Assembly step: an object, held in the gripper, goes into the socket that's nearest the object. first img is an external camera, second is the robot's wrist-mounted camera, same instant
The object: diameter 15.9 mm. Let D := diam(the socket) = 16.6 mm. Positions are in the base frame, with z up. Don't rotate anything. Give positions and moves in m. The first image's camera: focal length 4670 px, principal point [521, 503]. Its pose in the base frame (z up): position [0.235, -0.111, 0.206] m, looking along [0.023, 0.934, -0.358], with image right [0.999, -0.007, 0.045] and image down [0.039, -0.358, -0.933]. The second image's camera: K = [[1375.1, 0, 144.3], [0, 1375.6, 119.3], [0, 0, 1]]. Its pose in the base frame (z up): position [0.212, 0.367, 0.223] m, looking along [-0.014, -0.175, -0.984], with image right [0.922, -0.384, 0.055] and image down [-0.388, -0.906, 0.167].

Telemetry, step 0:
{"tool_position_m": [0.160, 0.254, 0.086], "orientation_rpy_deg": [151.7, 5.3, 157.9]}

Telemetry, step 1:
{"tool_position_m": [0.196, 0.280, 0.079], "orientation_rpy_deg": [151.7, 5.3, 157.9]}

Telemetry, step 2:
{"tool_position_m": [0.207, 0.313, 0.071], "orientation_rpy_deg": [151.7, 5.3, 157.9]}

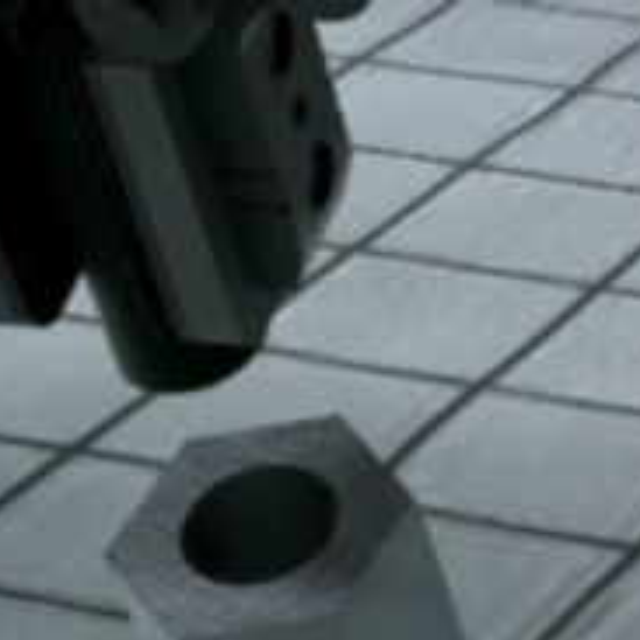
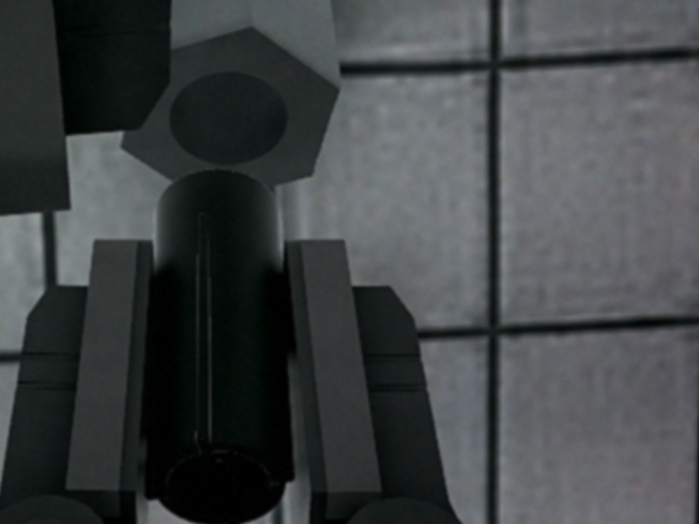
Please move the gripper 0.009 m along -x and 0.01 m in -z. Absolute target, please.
[0.198, 0.313, 0.061]

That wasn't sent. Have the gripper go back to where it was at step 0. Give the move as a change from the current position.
[-0.047, -0.059, 0.015]
